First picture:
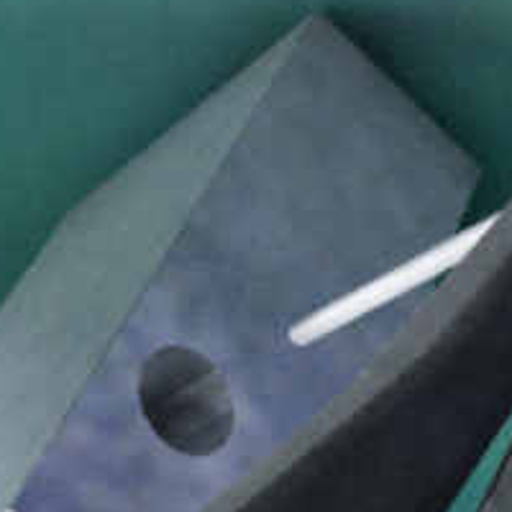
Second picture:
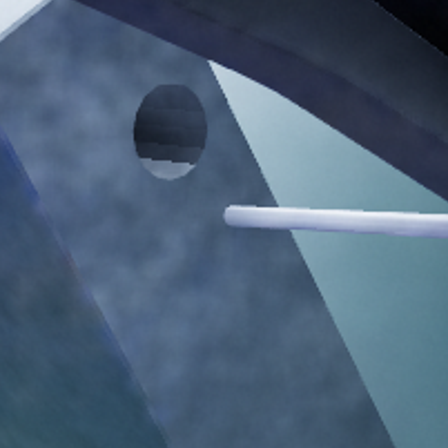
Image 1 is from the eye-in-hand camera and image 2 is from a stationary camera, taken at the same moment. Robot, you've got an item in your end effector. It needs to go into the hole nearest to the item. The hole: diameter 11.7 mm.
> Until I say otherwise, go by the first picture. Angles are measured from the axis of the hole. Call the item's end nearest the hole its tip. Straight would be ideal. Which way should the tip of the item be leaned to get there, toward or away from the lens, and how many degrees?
Toward the lens, 5°
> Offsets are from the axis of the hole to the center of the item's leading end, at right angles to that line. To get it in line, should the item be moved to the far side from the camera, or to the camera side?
To the camera side, 9.5 mm.
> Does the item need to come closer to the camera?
Yes.
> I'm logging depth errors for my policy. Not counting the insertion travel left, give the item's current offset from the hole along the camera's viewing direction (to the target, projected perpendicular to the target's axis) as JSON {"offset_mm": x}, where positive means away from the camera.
{"offset_mm": 9.5}
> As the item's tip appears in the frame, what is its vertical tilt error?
Tip tilted up
